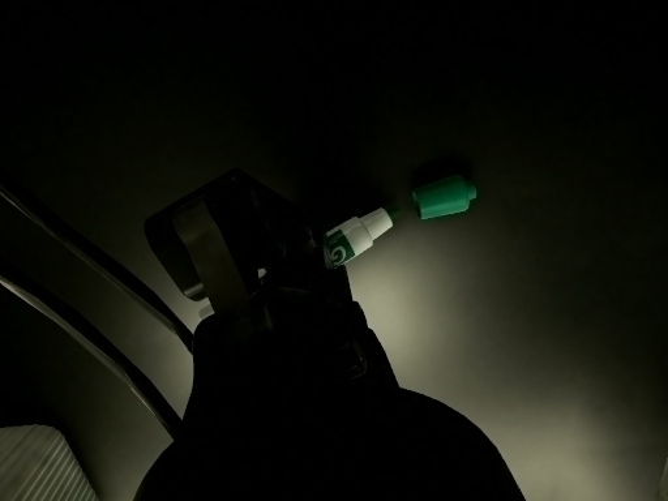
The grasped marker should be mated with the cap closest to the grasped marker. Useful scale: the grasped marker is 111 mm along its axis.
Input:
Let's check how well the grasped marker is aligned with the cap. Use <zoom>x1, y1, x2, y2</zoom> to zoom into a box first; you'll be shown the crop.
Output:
<zoom>290, 170, 430, 310</zoom>
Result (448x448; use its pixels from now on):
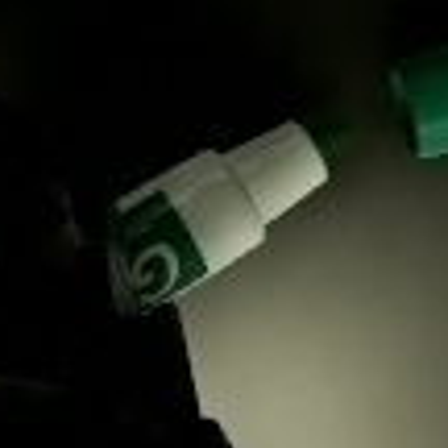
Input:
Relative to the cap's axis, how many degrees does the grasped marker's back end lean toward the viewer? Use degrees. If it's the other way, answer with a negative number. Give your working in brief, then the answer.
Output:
If it were straight, the grasped marker would be seen about 84° from end-on
It's seen about 75° from end-on
Its back end leans 84 - 75 = 9° toward the viewer, so its leading end points away from the viewer
Final answer: 9
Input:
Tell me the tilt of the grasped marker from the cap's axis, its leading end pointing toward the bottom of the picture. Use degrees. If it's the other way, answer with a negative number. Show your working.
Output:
Leading end at (346, 127)
30 mm back along its center line: (188, 223)
If it were straight, that would be at (166, 175)
The difference has a component of 51.7 px toward the bottom of the picture
At about 6.2 px/mm, that's 51.7 / 6.2 = 8.3 mm
Its back end leans asin(8.3 / 30) = 16° that way, so its leading end points toward the top of the picture
Final answer: -16
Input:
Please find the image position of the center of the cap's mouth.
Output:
(404, 111)
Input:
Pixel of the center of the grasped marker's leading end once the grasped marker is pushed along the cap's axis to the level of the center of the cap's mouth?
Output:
(402, 112)
